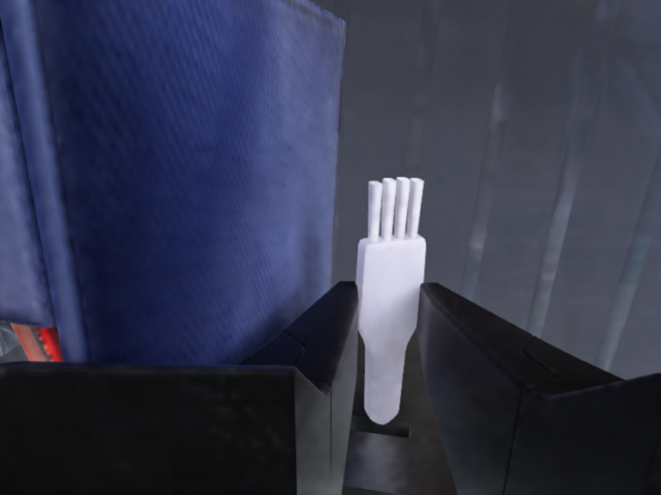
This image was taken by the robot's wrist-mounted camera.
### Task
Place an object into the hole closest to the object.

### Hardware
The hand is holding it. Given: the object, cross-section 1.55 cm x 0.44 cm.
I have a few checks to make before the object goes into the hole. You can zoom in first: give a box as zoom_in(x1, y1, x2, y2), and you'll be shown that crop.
zoom_in(220, 150, 510, 440)
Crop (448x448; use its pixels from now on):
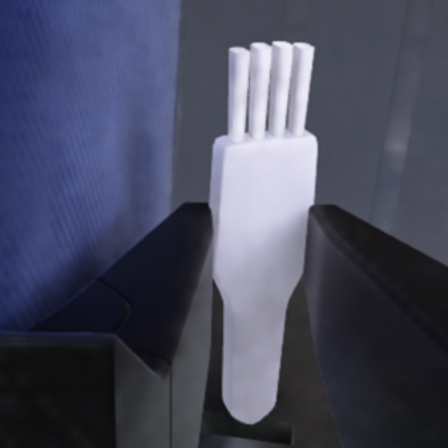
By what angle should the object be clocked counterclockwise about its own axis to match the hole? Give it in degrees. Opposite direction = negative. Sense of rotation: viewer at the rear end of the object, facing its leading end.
-27
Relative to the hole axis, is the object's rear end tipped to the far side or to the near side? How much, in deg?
near side, 2 degrees
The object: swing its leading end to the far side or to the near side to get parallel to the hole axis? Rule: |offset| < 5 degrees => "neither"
neither
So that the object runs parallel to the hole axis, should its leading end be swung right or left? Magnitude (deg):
left, 1 degree
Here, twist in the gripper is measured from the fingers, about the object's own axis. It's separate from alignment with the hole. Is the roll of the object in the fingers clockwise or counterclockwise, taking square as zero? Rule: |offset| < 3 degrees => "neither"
counterclockwise
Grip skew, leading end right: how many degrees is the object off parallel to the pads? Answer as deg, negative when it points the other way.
0
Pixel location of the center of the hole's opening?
(243, 427)
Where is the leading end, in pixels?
(247, 416)
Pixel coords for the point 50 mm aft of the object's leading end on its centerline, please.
(266, 132)
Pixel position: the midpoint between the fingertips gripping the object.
(247, 237)
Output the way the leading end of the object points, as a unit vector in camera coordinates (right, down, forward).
[-0.01, 0.93, 0.38]
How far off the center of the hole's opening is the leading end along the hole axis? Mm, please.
2 mm
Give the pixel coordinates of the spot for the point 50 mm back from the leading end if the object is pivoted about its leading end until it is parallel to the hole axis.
(272, 128)
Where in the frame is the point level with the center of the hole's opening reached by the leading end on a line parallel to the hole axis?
(246, 427)
